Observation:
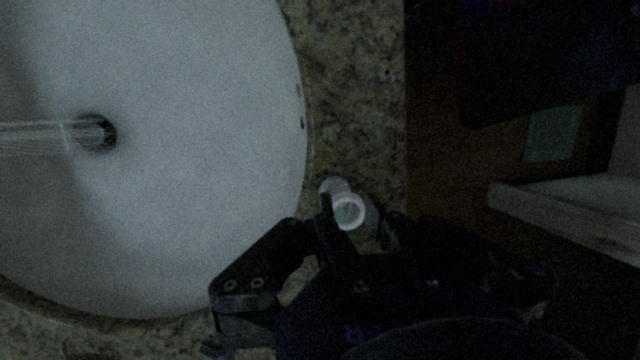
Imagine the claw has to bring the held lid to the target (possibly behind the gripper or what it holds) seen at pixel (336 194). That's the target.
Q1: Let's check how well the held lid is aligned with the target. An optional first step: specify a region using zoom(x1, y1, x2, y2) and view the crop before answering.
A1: zoom(270, 160, 370, 260)
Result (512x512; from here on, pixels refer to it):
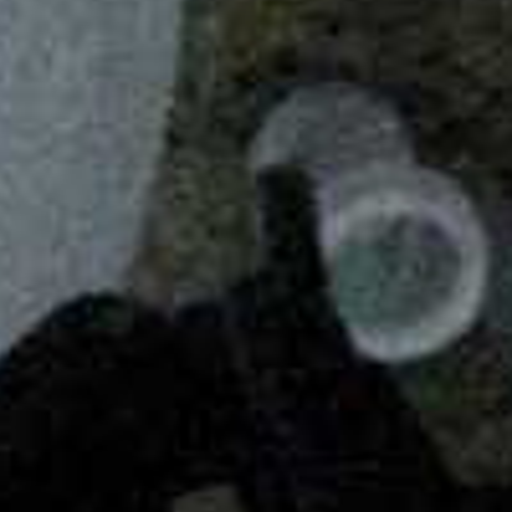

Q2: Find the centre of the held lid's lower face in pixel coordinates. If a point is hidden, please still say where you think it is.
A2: (385, 252)

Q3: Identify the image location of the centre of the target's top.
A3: (338, 176)

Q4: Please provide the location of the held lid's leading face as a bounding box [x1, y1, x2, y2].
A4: [287, 162, 482, 336]

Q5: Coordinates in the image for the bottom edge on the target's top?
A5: (337, 246)

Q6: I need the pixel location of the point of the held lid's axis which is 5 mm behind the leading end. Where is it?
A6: (390, 267)

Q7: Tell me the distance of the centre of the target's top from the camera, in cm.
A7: 20.3 cm

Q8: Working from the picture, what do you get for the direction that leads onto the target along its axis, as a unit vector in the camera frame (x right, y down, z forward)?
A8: [-0.13, -0.24, 0.96]

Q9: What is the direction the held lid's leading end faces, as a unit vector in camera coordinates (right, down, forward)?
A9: [-0.06, -0.35, 0.94]

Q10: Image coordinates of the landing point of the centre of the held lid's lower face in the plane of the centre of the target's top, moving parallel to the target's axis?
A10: (351, 200)

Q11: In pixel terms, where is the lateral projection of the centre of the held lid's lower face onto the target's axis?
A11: (370, 224)

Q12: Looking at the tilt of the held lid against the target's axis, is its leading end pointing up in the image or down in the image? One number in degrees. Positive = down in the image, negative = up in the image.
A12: -6

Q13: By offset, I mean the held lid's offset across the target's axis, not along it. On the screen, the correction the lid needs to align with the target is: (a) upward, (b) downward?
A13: (a) upward
